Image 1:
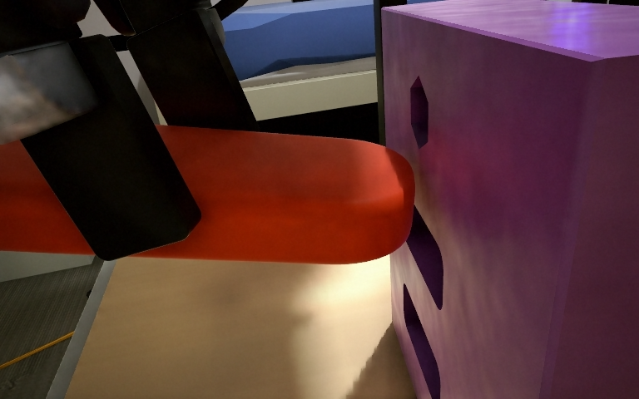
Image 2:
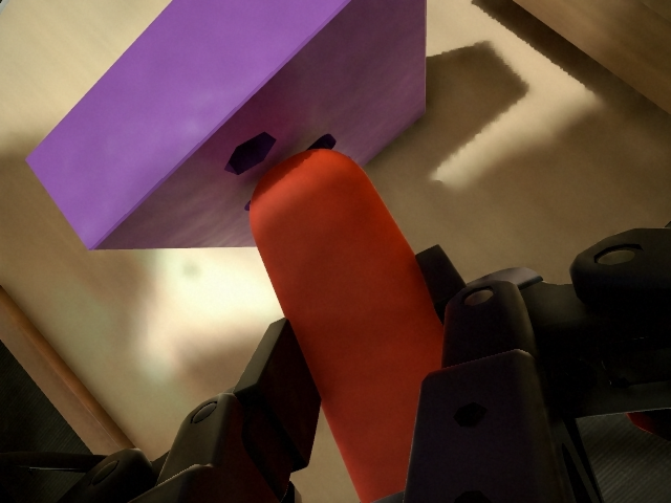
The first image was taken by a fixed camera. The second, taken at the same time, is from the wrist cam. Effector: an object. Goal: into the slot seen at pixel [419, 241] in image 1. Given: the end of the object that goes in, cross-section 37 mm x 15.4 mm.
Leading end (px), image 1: (413, 199)
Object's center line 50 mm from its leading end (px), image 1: (201, 187)
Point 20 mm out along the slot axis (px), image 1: (339, 251)
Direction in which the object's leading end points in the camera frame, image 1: [0.99, 0.06, -0.10]
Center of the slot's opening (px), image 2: (291, 175)
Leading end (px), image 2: (290, 165)
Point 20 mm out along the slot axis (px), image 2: (327, 220)
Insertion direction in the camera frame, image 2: [-0.62, -0.78, 0.12]
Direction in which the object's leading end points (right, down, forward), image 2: [-0.44, -0.88, 0.18]
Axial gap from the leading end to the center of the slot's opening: 2 mm
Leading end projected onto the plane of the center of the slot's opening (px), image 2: (285, 159)
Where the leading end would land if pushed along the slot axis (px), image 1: (423, 198)
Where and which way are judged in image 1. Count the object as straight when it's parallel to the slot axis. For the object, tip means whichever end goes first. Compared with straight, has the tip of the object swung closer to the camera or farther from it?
closer
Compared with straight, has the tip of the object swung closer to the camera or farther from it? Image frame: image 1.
closer
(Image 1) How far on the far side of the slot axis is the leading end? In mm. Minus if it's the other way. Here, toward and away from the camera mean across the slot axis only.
-10
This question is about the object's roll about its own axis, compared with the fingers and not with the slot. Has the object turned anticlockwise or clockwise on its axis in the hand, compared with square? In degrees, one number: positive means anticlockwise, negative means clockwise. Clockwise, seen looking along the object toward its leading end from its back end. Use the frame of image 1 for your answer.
-2.5
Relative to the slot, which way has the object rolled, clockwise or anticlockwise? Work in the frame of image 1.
Clockwise
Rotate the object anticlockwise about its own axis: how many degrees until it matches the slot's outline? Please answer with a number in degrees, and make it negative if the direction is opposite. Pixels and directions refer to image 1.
4.1
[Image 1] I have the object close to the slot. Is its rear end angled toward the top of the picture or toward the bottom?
Top
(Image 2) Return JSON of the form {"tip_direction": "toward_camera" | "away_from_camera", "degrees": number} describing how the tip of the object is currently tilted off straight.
{"tip_direction": "away_from_camera", "degrees": 4.4}
